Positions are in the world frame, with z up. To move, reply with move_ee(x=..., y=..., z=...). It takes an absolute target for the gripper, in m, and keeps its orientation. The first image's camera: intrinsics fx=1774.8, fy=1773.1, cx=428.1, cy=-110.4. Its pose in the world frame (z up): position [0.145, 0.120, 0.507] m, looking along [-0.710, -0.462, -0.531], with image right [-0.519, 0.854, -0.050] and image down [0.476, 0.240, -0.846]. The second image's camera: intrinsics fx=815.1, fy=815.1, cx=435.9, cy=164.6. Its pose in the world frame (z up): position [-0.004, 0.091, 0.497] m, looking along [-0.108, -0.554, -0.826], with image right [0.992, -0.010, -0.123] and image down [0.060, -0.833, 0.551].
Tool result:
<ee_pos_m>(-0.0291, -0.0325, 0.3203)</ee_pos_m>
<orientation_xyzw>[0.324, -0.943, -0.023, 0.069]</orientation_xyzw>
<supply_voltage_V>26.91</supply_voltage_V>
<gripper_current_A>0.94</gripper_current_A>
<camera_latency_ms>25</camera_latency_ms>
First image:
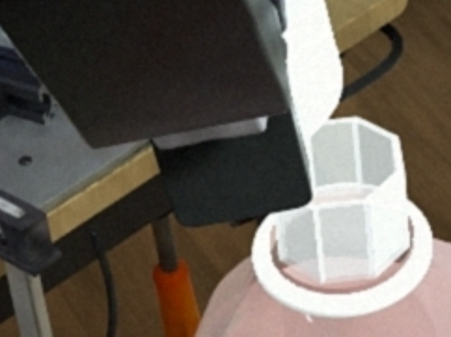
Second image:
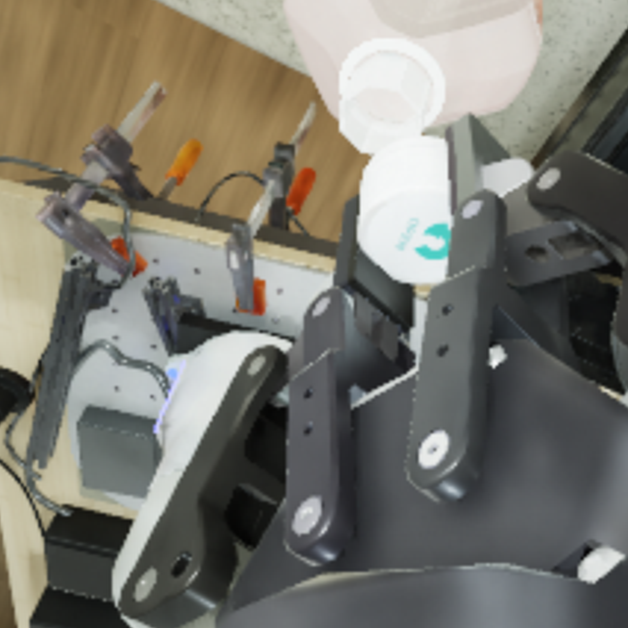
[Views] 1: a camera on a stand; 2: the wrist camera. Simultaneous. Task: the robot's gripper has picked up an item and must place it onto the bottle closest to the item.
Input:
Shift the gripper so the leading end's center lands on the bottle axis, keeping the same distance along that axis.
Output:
move_ee(x=-0.0447, y=-0.0283, z=0.3203)
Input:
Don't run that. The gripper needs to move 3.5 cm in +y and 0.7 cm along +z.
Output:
move_ee(x=-0.0291, y=0.0025, z=0.3273)
